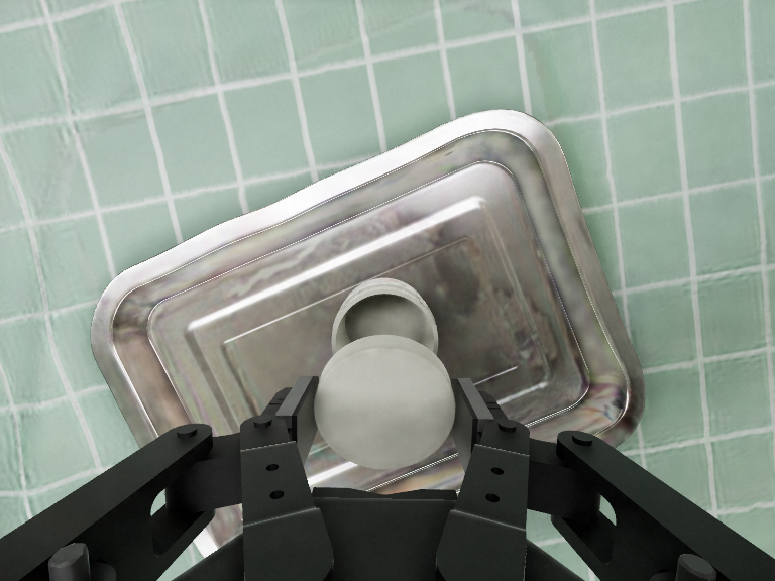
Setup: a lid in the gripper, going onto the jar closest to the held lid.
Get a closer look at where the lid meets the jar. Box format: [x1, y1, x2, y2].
[210, 210, 530, 530]
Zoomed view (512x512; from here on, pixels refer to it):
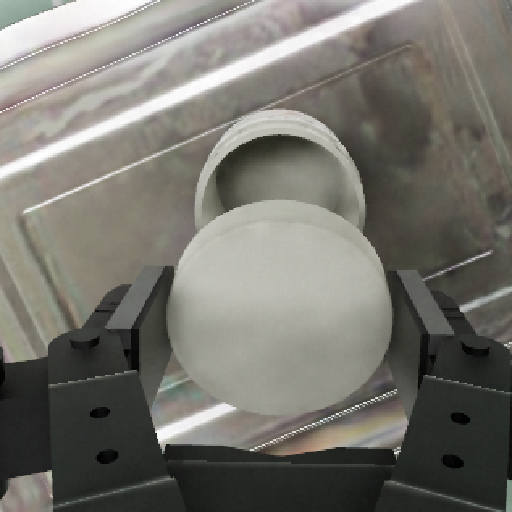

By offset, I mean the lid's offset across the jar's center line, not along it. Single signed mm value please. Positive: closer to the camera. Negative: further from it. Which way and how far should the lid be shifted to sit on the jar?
18.2

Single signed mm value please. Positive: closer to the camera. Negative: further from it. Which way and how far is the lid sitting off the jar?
-18.2

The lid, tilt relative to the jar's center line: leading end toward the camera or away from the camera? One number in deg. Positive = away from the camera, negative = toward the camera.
-11

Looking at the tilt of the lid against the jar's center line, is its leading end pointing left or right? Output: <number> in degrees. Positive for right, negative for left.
1
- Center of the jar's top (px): (280, 212)
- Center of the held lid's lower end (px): (280, 296)
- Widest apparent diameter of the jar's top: 172 px
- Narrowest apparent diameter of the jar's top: 165 px
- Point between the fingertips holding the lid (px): (280, 311)
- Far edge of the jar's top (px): (282, 295)
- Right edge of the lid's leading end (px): (386, 295)
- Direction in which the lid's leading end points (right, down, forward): [0.00, -0.30, 0.95]
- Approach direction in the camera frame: [-0.02, -0.12, 0.99]

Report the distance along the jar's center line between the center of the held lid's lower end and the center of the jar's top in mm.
Unclear when looking along the axis: roughly 0 to 18 mm. A side view would help.
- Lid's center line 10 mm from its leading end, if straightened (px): (280, 313)
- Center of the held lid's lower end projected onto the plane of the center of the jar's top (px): (279, 277)
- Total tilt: 11 deg
